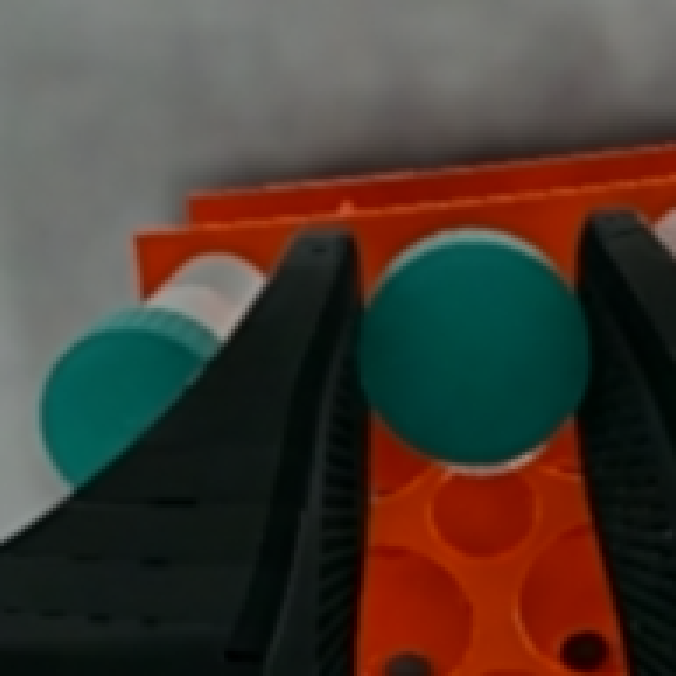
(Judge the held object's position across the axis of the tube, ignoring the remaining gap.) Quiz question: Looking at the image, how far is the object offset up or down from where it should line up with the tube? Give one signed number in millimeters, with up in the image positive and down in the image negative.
+7 mm
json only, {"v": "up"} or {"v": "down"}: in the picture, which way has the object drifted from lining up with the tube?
{"v": "up"}
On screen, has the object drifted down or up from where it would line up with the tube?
Up
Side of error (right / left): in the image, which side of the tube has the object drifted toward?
Left
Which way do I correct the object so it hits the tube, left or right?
right
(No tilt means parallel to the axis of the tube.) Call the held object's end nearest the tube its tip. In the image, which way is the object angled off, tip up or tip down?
Tip down
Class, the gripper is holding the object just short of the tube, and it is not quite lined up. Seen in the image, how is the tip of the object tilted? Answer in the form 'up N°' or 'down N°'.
down 3.8°
